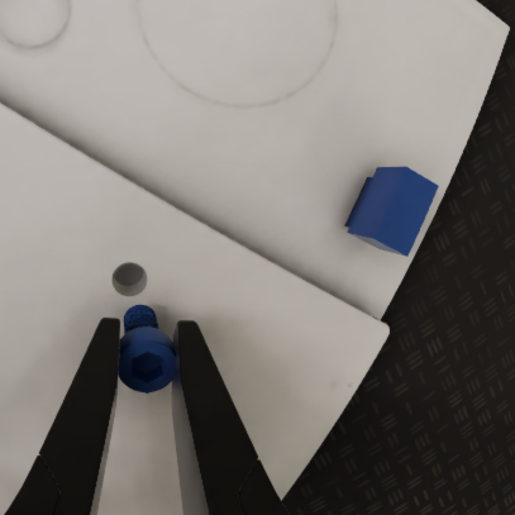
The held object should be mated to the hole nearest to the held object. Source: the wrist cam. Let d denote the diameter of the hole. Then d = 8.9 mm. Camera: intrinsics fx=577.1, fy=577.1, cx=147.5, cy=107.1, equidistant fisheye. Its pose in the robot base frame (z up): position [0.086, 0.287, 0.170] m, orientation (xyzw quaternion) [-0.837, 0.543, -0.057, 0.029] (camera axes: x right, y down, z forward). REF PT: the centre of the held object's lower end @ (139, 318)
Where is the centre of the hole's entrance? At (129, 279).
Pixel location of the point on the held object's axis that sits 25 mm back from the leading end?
(146, 361)
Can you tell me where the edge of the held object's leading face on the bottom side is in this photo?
(139, 333)
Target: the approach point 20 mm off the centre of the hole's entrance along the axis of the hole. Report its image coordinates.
(132, 295)
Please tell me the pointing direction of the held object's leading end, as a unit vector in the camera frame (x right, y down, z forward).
[-0.07, -0.02, 1.00]
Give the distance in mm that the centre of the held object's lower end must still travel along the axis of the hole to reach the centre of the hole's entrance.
Unclear from nearly end-on: about 2 to 18 mm. A look from the side would help.
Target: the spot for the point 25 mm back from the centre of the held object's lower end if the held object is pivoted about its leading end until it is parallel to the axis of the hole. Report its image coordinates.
(145, 347)
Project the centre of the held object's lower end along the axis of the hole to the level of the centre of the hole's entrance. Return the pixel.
(138, 313)
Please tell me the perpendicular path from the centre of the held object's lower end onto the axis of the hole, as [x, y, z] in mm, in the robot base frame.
[7.4, 5.8, 0.0]
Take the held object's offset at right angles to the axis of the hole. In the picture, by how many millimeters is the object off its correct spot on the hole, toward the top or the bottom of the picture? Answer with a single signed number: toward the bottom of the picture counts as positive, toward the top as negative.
+9.1 mm
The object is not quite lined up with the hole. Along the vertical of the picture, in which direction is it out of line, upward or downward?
Downward
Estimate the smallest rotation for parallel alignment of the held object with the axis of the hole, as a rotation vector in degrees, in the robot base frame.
[-3, 7, 0]
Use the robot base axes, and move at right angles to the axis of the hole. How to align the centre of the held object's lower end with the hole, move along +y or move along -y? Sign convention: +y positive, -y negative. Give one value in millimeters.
5.8
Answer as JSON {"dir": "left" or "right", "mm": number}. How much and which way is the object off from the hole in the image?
{"dir": "right", "mm": 2.3}
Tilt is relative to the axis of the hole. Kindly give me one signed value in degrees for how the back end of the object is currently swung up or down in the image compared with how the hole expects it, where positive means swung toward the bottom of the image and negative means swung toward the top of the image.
+8°
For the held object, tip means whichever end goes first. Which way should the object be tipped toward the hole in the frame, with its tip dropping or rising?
dropping
